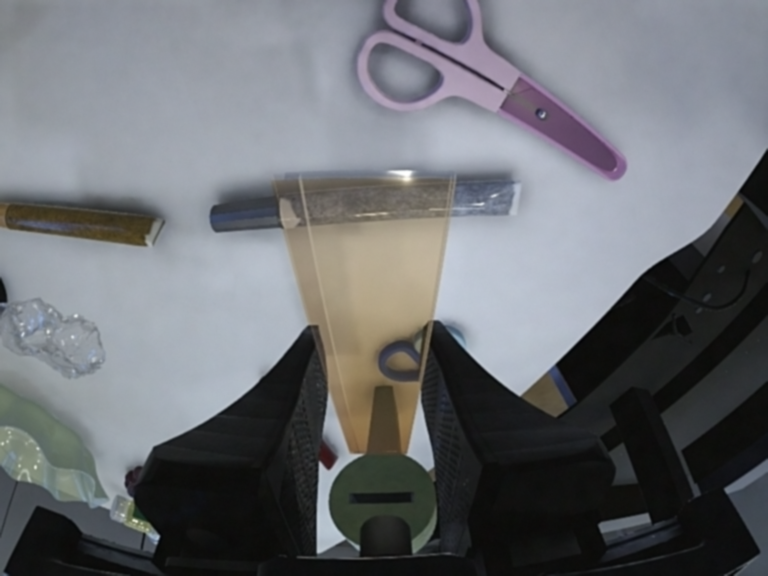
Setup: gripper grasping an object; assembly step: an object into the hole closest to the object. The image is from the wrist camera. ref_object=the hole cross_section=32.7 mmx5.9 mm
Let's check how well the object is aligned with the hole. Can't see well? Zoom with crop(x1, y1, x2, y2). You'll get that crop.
crop(240, 290, 490, 540)
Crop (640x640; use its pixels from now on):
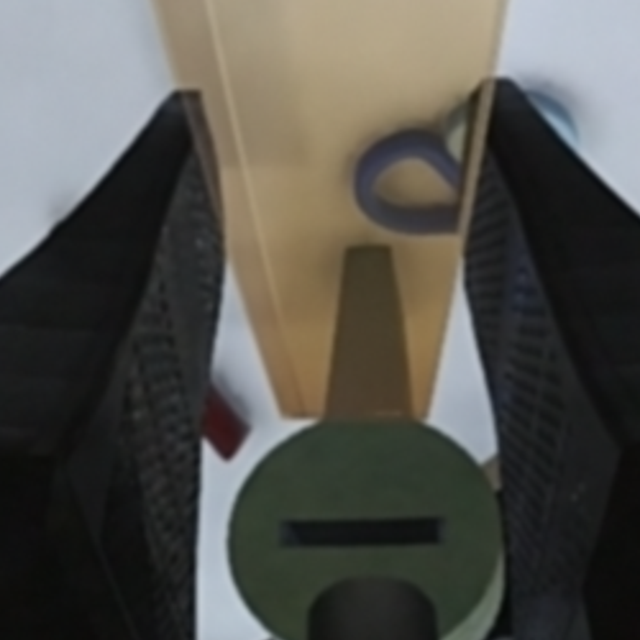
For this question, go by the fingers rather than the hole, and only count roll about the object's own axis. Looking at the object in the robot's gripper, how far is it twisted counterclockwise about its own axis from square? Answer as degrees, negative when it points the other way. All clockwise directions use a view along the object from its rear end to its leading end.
-2
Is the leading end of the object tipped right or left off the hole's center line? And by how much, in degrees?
Left, 3°
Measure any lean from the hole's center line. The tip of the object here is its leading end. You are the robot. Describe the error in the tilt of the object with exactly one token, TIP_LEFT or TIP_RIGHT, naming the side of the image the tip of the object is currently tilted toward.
TIP_LEFT
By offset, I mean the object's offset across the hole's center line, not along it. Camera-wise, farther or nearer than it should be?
Farther
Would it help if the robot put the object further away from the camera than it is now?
No
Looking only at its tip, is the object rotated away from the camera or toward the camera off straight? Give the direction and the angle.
Away from the camera, 12°
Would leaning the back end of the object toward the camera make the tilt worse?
Yes
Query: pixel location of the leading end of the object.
(354, 417)
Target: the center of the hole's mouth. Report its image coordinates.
(361, 532)
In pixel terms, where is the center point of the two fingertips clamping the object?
(341, 148)
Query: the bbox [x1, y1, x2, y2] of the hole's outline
[285, 517, 438, 546]
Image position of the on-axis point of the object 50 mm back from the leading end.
(349, 337)
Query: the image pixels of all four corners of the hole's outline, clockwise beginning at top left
(287, 521), (438, 517), (438, 543), (285, 546)
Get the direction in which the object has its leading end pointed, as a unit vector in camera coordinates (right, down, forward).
[0.00, 0.62, 0.79]
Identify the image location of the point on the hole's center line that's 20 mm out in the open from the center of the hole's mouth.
(348, 502)
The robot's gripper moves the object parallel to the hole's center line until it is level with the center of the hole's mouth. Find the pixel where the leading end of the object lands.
(373, 472)
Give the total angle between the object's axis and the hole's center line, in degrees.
12°
